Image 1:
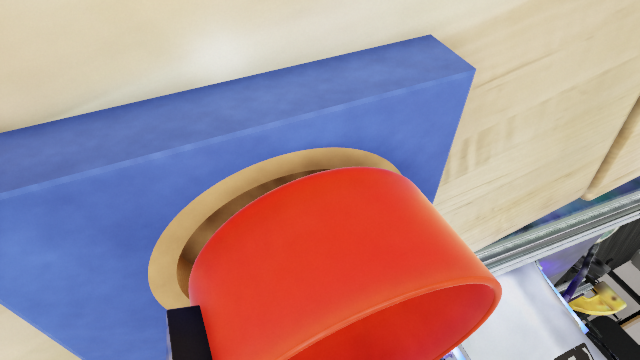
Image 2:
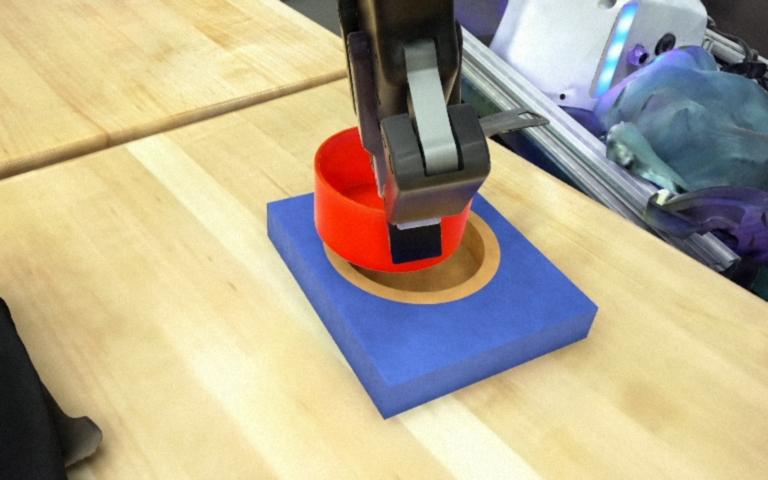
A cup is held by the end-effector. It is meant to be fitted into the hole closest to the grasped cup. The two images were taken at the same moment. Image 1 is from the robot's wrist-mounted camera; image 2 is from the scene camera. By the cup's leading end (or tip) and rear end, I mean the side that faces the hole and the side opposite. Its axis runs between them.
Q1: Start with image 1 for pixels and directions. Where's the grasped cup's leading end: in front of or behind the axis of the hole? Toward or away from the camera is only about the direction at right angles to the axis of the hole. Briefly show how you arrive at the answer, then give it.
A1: Image 1: leading end at (312, 252), hole at (292, 251)
Image 2: leading end at (388, 226), hole at (411, 241)
Let g be the gap along the axis, d the offset away from image 1's camera, and s the offset to the right in image 1
s ≈ 5.7 mm
In image 1 it looks 2.7 mm out along the axis: 0.85 g + 0.52 d - 0.01 s = 2.7
In image 2 it looks -12.2 mm across the axis (right is positive): 0.7 d - 0.72 s = -12.2
Solving: g = 10.3 mm, d = -11.6 mm
Answer: In front
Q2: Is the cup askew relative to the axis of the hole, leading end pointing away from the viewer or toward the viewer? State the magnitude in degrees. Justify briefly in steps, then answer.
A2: If it were straight, the cup would be seen about 60° from end-on
It's seen about 60° from end-on
Its rear end leans 60 - 60 = 0°
Answer: 0°
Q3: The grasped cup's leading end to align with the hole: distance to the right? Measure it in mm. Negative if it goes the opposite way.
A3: -5.7
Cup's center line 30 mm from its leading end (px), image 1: (357, 350)
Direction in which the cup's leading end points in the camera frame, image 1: [-0.38, -0.68, 0.63]
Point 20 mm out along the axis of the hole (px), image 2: (416, 208)
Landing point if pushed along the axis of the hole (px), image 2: (386, 242)
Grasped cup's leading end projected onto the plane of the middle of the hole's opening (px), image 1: (300, 225)
